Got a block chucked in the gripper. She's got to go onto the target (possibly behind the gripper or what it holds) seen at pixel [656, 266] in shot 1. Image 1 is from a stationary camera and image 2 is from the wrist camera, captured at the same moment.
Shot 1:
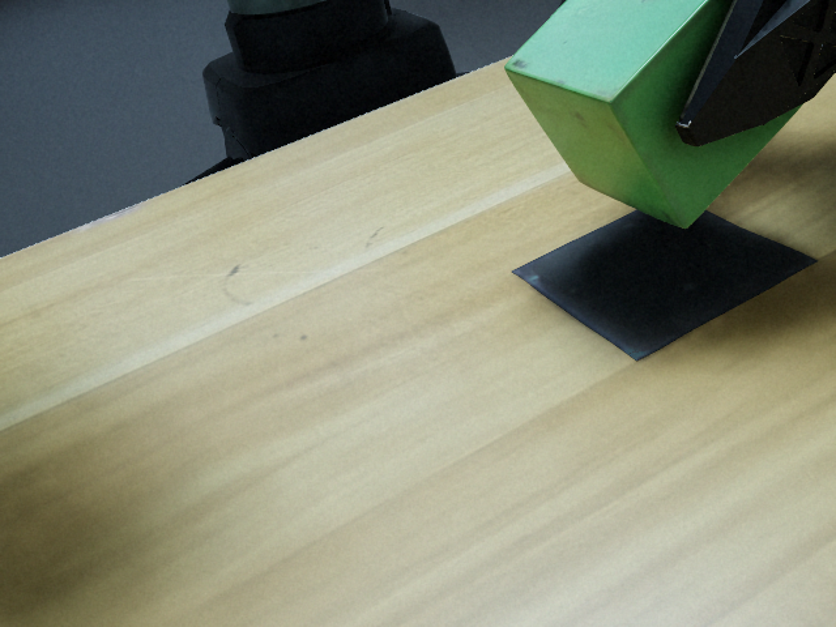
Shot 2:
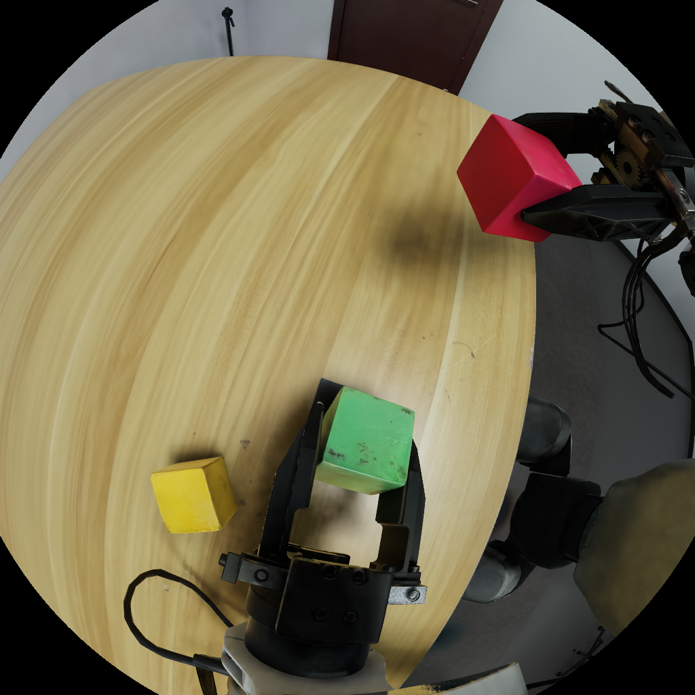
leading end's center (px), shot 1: (685, 146)
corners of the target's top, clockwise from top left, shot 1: (505, 272), (669, 192), (819, 260), (639, 362)
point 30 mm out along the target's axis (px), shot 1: (651, 155)
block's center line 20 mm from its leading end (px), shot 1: (651, 84)
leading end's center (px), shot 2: (347, 455)
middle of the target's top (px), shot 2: (343, 427)
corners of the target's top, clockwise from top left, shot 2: (320, 377), (389, 399), (365, 475), (295, 454)
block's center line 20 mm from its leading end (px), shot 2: (359, 445)
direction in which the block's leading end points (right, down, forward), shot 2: [-0.30, 0.58, 0.76]
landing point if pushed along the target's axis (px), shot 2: (342, 448)
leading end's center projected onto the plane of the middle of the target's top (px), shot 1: (687, 238)
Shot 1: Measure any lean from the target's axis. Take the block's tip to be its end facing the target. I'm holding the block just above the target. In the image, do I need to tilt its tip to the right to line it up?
No
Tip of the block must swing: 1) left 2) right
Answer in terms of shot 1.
1
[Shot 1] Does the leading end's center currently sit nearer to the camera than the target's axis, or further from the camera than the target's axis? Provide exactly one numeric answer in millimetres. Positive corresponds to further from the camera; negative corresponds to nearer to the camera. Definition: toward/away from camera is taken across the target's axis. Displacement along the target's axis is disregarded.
12.3
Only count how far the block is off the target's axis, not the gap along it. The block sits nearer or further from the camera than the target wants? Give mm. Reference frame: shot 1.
Further, 12.3 mm.
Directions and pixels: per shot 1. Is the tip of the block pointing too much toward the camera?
No
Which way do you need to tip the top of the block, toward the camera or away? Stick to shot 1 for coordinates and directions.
away
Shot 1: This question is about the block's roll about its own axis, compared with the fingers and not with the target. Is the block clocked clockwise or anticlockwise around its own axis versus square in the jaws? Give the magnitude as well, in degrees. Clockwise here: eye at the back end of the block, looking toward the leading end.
3° clockwise
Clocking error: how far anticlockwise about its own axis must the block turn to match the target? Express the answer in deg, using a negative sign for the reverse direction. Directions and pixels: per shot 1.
1
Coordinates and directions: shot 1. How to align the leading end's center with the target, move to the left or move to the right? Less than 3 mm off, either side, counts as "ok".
left
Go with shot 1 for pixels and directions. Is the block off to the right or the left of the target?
It's off to the right.
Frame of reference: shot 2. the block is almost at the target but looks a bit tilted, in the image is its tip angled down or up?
its tip is angled down.
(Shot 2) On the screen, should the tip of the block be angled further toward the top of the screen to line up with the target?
Yes
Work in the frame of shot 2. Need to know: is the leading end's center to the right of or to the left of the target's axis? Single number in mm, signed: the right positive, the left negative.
-0.4
